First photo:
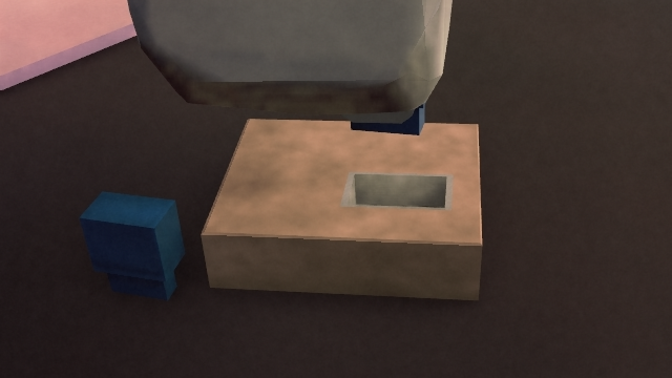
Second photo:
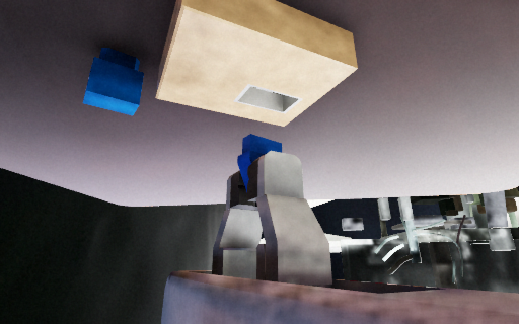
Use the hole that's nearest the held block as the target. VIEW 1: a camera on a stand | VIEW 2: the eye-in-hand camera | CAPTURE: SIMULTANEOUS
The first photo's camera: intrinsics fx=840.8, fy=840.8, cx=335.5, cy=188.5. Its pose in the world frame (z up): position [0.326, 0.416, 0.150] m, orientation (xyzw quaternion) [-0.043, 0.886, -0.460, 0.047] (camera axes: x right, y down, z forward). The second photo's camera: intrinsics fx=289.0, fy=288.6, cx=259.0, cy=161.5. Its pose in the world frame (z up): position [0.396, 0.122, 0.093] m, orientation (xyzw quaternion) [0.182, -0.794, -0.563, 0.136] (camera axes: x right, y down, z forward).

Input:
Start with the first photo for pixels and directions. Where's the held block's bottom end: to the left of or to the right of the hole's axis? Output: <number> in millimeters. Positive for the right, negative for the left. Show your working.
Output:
Leading end at [387, 126], hole at [397, 190]
Gap along the axis ≈ 21.1 mm
Pushed straight in, it lands at [388, 193]
Its miss has a component of 9.4 px to the left
Scale that way ≈ 3.72 px/mm
Offset = 9.4 / 3.72 = 2.5 mm
Answer: -2.5
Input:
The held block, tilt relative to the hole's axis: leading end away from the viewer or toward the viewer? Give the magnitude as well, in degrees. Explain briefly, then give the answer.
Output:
If it were straight, the held block would be seen about 59° from end-on
It's seen about 59° from end-on
Its tail end leans 59 - 59 = 0°
Answer: 0°
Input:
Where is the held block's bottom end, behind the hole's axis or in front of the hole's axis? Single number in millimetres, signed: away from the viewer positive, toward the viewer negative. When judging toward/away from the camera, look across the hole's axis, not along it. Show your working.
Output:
The first photo: leading end at [387, 126], hole at [397, 190]
The second photo: leading end at [262, 140], hole at [268, 100]
Let g be the gap along the axis, d the offset away from the first photo's camera, and s the offset to the right in the first photo
s ≈ -2.5 mm
In the first photo it looks 16.3 mm out along the axis: 0.82 g + 0.58 d = 16.3
In the second photo it looks 18.3 mm out along the axis: 0.86 g - 0.47 d + 0.22 s = 18.3
Solving: g = 21.0 mm, d = -1.6 mm
Answer: -1.6
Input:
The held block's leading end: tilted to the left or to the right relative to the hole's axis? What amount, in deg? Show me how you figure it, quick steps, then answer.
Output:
Leading end at [387, 126]
10 mm back along its center line: [386, 91]
If it were straight, that would be at [387, 91]
The difference has a component of 0.9 px to the left
At about 4.04 px/mm, that's 0.9 / 4.04 = 0.2 mm
Its tail end leans asin(0.2 / 10) = 1° that way, so its leading end points to the right
Answer: right, 1°
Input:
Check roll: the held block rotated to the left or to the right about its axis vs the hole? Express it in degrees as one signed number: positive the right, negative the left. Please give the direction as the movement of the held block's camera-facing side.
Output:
-9
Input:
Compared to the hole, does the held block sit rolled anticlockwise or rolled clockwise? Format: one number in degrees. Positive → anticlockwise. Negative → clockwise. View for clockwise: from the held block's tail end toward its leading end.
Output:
-9
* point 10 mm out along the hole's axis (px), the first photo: [397, 159]
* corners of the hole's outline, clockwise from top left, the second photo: [249, 85], [299, 99], [283, 112], [237, 101]
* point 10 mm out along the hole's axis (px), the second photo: [268, 118]
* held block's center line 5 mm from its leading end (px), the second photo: [262, 150]
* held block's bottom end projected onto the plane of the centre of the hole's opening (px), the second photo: [262, 100]
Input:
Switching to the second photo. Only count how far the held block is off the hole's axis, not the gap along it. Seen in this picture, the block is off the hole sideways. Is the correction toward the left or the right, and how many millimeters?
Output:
Toward the right, 3.0 mm
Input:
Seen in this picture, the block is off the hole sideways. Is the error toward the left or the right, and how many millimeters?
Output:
Toward the left, 3.0 mm
